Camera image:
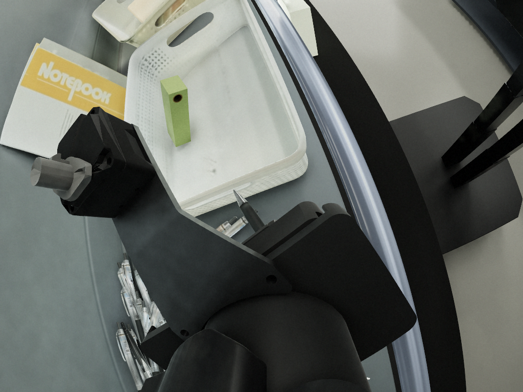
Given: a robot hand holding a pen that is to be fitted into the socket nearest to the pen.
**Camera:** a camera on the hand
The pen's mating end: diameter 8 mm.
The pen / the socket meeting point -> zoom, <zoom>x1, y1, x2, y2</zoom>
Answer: <zoom>130, 50, 300, 220</zoom>
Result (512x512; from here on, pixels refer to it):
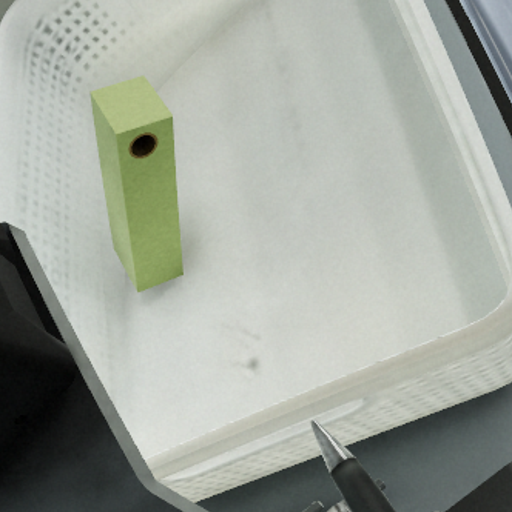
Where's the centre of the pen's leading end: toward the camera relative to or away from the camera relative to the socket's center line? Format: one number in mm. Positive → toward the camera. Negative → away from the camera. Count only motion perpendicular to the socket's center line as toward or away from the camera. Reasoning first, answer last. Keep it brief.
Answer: Leading end at [313, 421], socket at [143, 145]
Gap along the axis ≈ 124.2 mm
Pushed straight in, it lands at [134, 147]
Its miss has a component of 4.0 px toward the camera
Scale that way ≈ 2.1 px/mm
Offset = 4.0 / 2.1 = 1.9 mm
=> +1.9
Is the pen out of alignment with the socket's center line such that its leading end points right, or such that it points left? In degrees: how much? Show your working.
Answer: Leading end at [313, 421]
20 mm back along its center line: [354, 482]
If it were straight, that would be at [353, 482]
The difference has a component of 0.0 px left
At about 4.02 px/mm, that's 0.0 / 4.02 = 0.0 mm
Its rear end leans asin(0.0 / 20) = 0° that way
=> 0 degrees
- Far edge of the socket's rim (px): [148, 153]
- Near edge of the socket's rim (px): [138, 137]
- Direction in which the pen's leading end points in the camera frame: [-0.55, -0.77, 0.33]
